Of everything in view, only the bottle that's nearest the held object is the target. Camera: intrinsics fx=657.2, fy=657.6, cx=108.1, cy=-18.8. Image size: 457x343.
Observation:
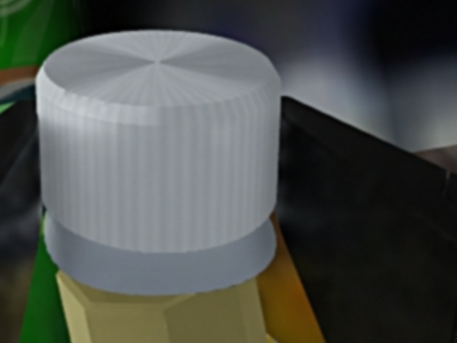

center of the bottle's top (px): [152, 252]
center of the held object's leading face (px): [156, 219]
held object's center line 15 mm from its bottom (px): [156, 132]
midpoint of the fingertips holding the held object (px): [142, 128]
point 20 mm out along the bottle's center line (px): [126, 134]
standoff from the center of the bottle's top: 5.6 mm
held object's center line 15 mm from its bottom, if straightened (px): [137, 129]
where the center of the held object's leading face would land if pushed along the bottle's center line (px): [163, 251]

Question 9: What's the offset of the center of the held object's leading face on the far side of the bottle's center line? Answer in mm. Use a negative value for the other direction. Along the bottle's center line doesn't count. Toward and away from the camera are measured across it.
-0.5

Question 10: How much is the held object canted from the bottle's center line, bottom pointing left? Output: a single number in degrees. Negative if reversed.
10.8

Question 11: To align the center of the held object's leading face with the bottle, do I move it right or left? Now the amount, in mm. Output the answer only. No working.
1.9 mm left

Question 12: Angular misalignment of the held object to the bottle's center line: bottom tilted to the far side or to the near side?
far side

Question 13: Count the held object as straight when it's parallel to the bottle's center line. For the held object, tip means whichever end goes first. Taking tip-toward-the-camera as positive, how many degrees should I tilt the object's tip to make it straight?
7.1 degrees
